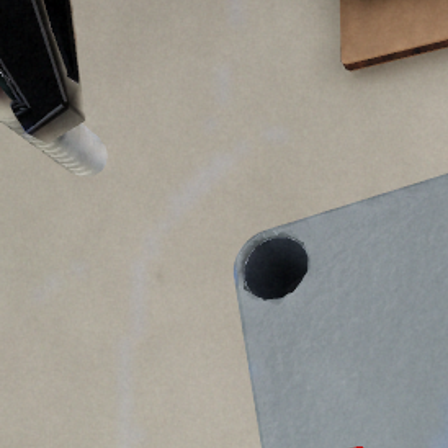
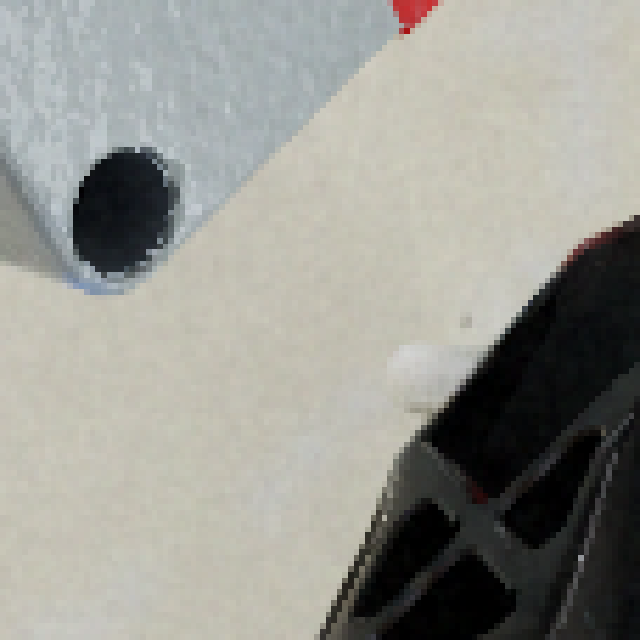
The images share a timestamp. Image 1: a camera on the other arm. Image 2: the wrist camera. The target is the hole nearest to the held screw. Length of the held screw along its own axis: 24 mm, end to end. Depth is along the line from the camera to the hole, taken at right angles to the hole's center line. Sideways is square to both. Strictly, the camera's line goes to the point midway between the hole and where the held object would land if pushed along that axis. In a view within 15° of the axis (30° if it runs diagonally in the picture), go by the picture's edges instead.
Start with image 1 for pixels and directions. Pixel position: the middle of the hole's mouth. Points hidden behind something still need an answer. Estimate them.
[274, 266]
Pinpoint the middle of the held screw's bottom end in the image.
[89, 158]
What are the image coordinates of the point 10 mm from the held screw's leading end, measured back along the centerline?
[19, 103]
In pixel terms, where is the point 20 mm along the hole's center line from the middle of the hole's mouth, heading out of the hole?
[165, 163]
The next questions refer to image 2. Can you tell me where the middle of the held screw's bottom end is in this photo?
[402, 377]
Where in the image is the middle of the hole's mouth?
[124, 213]
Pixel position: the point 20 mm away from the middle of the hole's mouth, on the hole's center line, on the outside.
[340, 289]
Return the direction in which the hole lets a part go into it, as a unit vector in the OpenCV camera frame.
[-0.72, -0.24, 0.65]
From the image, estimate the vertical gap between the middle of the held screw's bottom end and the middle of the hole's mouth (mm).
22.8 mm
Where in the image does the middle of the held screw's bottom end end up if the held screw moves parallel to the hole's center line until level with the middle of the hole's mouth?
[155, 285]
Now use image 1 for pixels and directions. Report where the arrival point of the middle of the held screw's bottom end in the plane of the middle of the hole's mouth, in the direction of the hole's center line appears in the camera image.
[228, 276]
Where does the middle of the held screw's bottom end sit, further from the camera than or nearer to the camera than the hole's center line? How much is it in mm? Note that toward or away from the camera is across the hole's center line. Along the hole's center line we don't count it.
Further, 3.7 mm
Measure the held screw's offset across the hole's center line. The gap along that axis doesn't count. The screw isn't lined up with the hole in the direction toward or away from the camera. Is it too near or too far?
Too far
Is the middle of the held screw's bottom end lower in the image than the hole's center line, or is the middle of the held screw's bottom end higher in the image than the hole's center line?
Lower
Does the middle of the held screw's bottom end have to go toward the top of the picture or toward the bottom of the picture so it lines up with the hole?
Up
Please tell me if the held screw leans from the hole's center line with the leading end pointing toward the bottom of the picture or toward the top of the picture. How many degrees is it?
Up, 1 deg
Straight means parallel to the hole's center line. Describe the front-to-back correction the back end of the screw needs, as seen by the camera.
Leaning away from the camera
